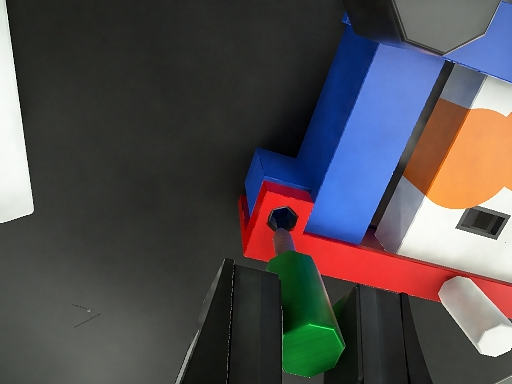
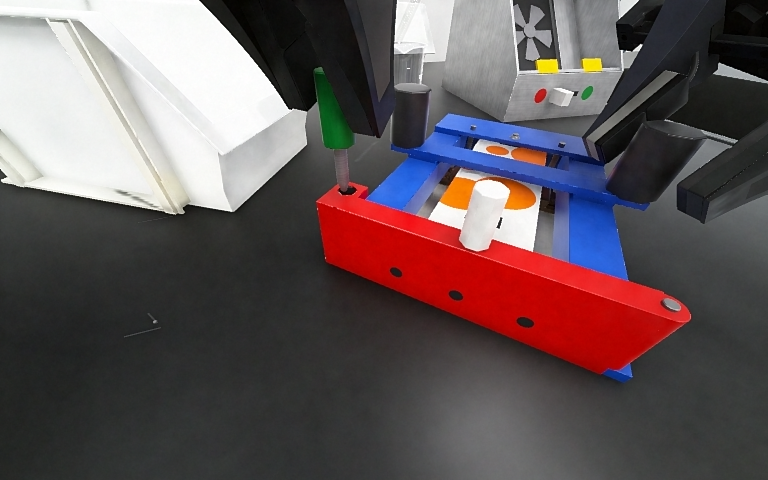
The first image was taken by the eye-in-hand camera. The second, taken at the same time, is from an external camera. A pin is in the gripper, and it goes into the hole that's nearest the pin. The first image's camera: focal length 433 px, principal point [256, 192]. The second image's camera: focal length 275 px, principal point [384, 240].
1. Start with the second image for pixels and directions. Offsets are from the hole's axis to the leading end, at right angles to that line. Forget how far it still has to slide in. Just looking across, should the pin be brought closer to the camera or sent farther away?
farther away
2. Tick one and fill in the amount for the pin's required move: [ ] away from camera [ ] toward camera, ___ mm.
Away from camera, 2.8 mm
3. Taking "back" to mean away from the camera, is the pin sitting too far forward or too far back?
too far forward
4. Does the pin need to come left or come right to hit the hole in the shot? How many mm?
Right, 1.7 mm
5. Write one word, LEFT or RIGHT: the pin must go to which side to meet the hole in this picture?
RIGHT
